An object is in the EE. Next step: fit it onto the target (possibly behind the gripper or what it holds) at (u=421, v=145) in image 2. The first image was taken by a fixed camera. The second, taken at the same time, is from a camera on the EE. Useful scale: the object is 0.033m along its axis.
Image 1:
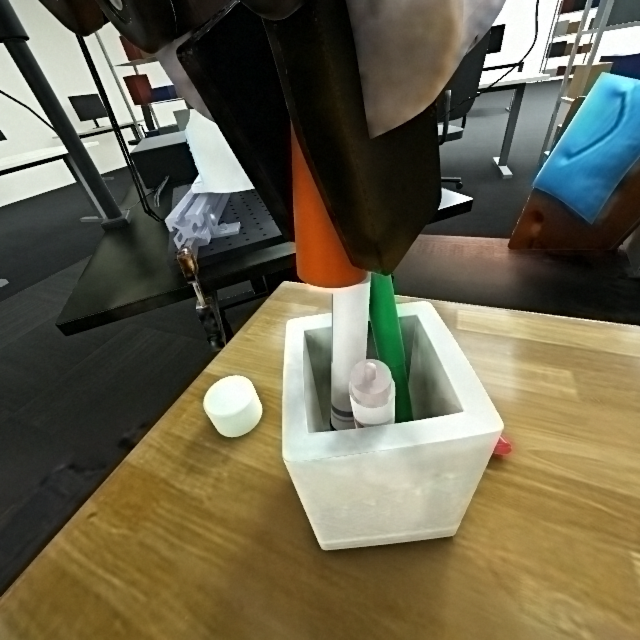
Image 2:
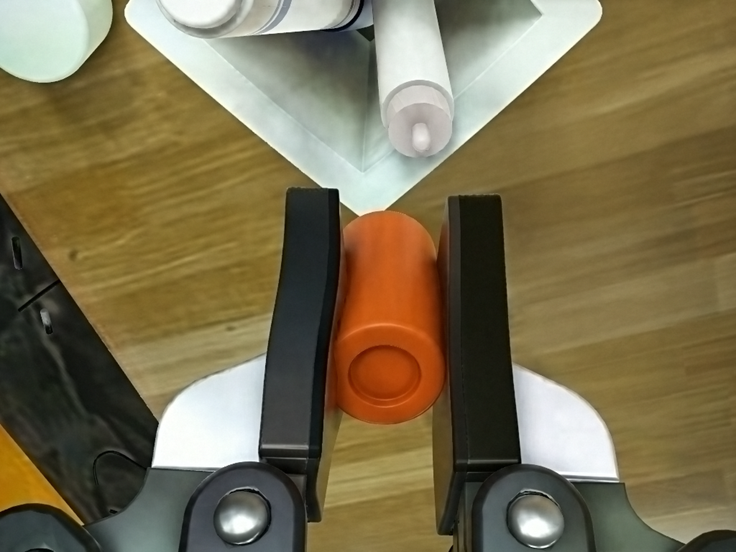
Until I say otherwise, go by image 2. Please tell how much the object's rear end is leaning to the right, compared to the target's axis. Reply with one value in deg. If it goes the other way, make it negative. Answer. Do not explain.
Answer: 1

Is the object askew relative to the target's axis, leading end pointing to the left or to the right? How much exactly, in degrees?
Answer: 1° left

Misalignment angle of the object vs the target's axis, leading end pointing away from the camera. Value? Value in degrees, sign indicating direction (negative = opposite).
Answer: 9

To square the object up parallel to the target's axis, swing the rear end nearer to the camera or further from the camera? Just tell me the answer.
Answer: Further

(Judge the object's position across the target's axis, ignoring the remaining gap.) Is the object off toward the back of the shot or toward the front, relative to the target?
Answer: Toward the back
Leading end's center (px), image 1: (332, 272)
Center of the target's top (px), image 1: (369, 364)
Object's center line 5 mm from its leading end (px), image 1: (332, 251)
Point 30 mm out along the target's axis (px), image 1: (366, 272)
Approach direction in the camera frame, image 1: [0.13, 0.77, 0.63]
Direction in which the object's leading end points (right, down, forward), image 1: [0.01, 0.84, 0.55]
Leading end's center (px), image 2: (384, 257)
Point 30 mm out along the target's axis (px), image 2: (426, 234)
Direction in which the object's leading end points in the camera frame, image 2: [0.02, -0.45, 0.89]
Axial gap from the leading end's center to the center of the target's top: 30.3 mm
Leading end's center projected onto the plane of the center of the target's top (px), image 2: (386, 165)
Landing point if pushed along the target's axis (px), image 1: (343, 363)
